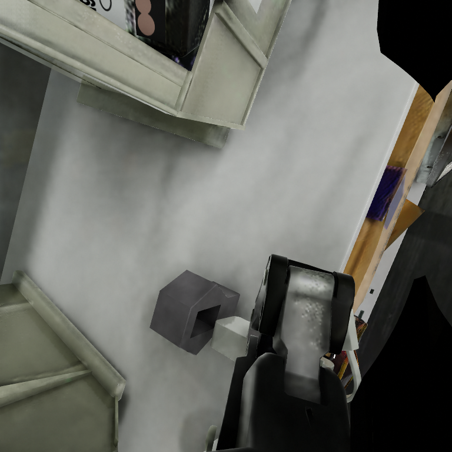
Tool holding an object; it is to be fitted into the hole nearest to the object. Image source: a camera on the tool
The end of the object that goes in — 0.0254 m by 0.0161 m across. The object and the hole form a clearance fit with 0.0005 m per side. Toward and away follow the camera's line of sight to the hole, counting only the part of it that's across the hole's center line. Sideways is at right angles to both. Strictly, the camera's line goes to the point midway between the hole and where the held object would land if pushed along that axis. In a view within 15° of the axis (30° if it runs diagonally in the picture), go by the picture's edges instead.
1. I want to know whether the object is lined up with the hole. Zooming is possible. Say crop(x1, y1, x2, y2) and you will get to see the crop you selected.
crop(160, 280, 260, 380)
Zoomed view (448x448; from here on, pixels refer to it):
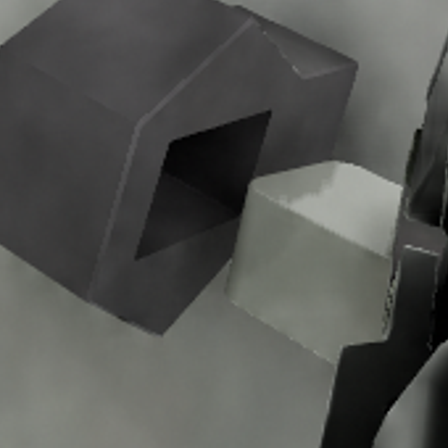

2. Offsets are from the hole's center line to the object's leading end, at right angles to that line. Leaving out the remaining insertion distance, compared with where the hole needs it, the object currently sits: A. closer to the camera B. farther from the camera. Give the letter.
B

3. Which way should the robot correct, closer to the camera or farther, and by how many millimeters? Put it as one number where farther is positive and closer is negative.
-13.3 mm

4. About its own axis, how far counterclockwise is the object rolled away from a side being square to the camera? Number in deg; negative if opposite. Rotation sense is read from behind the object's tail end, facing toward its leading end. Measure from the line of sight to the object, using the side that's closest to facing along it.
25

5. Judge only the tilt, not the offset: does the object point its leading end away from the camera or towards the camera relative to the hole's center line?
away

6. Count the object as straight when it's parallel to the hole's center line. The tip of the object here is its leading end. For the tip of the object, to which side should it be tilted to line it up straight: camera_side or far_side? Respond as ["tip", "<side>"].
["tip", "camera_side"]

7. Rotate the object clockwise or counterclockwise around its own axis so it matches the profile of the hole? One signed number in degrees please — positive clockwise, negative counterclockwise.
0
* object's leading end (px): (278, 220)
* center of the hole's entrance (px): (207, 180)
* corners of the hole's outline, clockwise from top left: (168, 141), (273, 108), (241, 215), (133, 261)
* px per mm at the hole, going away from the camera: 3.2
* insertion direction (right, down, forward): [-0.82, -0.28, 0.50]
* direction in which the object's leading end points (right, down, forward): [-0.76, -0.19, 0.62]
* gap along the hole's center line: 6.7 mm
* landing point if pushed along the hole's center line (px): (242, 199)
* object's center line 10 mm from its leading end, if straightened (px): (335, 252)
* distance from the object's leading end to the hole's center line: 13.3 mm
